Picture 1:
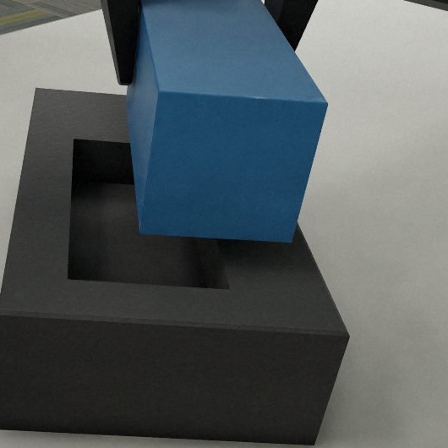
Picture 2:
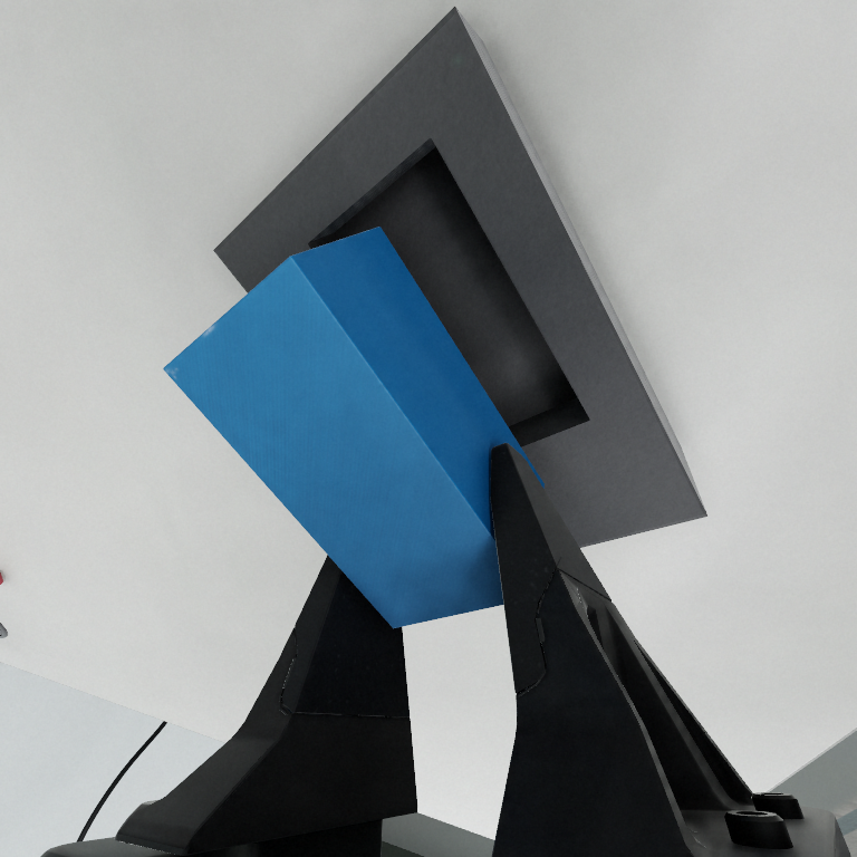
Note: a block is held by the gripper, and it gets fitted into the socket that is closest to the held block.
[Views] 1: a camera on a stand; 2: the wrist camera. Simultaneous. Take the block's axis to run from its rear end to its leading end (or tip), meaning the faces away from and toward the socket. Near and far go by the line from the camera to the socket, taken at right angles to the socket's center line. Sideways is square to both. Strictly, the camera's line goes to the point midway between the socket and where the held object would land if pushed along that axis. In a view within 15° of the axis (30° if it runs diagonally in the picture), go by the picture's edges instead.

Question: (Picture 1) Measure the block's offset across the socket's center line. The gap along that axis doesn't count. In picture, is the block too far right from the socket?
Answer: Yes
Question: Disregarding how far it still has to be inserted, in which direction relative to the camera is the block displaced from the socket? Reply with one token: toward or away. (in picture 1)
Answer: away
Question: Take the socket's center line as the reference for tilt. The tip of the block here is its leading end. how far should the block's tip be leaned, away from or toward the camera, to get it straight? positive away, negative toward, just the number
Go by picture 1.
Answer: -2°
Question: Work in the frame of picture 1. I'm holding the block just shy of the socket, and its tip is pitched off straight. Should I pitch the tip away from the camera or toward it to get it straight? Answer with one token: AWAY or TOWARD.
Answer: TOWARD
